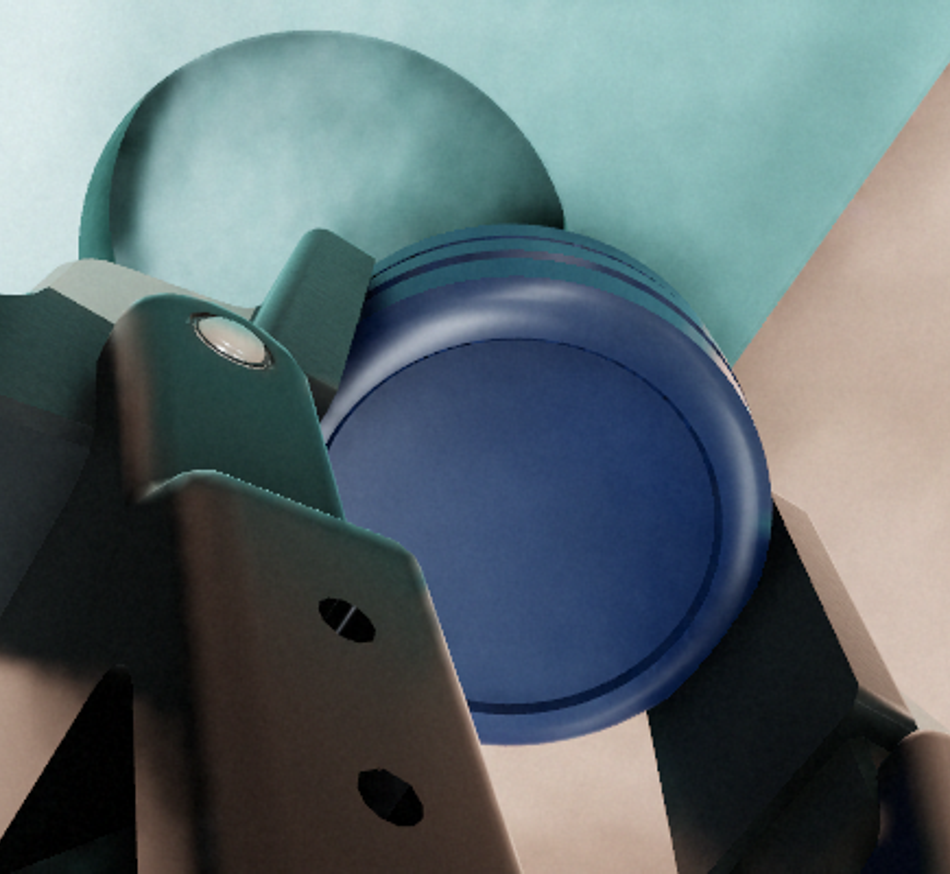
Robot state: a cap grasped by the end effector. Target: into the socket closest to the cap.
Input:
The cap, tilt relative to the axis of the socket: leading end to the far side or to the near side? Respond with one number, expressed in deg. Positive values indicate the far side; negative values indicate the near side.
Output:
6
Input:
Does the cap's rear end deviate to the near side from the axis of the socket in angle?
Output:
yes
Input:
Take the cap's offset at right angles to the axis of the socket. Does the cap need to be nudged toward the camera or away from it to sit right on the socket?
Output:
Toward it
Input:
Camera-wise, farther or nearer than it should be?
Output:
Farther
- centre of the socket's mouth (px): (328, 281)
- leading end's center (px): (508, 447)
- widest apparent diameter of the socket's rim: 498 px
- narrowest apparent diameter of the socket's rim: 456 px
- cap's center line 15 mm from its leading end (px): (512, 512)
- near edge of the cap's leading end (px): (532, 223)
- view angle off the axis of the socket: 22°
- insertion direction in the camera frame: [-0.04, -0.46, 0.88]
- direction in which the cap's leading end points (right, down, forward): [-0.03, -0.38, 0.93]
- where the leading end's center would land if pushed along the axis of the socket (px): (507, 429)
